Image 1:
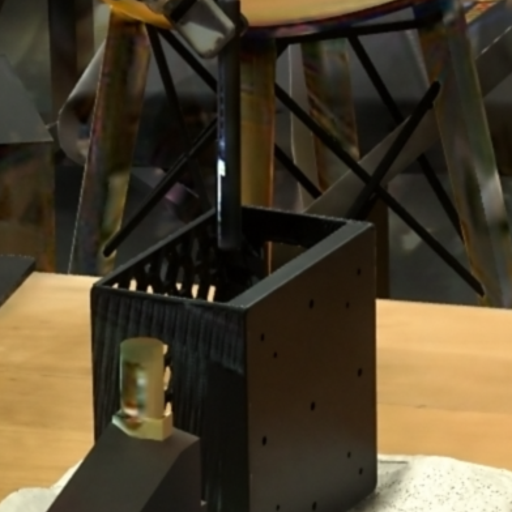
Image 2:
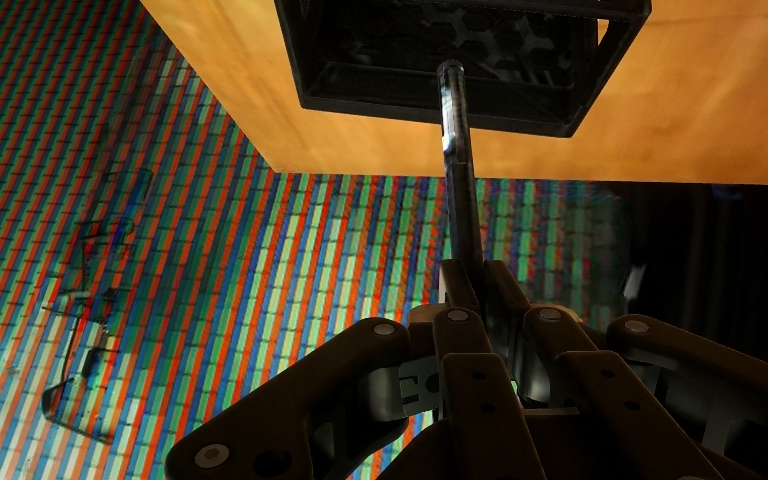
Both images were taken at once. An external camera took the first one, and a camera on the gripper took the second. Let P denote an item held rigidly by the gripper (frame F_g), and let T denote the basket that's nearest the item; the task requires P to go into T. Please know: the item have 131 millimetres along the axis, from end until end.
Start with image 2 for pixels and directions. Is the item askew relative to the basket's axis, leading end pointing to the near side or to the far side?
Far side
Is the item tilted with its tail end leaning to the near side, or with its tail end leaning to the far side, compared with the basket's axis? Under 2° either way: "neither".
Near side
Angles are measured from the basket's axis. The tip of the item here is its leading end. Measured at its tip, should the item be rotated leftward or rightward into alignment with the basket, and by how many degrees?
Rightward, 8.7°
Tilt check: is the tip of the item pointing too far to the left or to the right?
left
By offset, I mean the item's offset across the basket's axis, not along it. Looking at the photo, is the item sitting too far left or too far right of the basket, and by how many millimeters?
Too far right, 3.2 mm
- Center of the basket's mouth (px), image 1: (227, 253)
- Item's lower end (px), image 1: (229, 249)
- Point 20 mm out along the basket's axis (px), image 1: (226, 211)
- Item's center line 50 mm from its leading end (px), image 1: (229, 140)
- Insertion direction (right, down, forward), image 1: [0.01, 0.94, 0.35]
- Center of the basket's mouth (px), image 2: (442, 64)
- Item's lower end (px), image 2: (450, 66)
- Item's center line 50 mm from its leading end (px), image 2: (459, 172)
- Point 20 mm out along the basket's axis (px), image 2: (437, 105)
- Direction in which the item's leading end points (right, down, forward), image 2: [-0.02, -0.91, 0.41]
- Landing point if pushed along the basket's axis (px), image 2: (450, 64)
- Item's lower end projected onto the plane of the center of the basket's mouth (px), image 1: (229, 251)
